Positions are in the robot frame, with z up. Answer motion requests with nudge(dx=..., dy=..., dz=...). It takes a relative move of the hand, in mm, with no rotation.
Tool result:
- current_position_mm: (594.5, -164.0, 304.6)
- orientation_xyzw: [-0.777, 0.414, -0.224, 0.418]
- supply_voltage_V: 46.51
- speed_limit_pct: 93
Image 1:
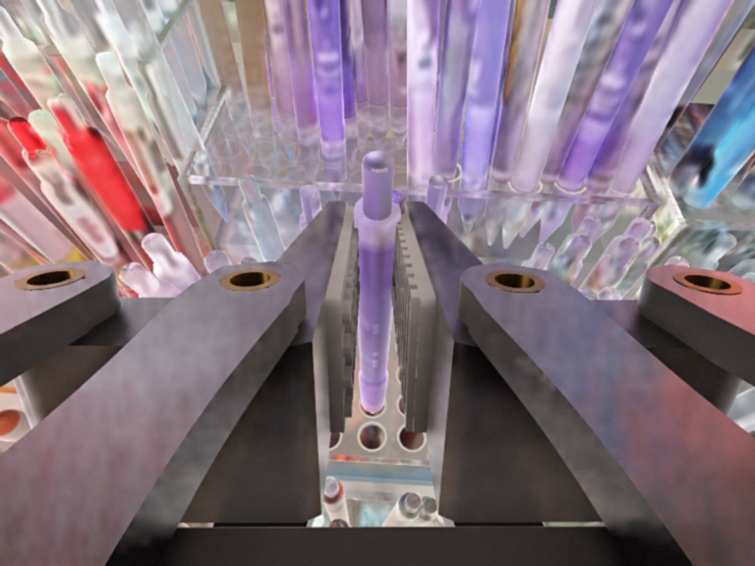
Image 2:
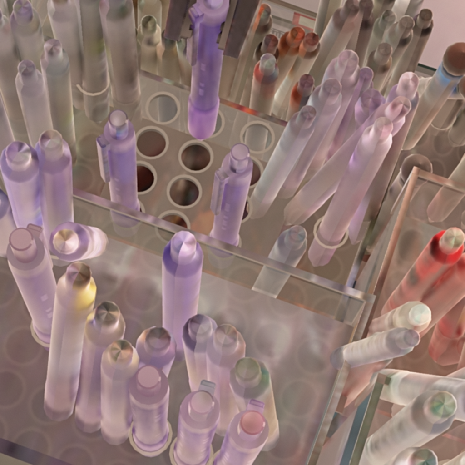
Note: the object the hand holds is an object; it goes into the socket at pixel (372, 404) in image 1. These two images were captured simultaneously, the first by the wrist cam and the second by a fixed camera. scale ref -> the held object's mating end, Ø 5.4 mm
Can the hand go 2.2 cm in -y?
nudge(dx=0.0, dy=-22.0, dz=0.0)
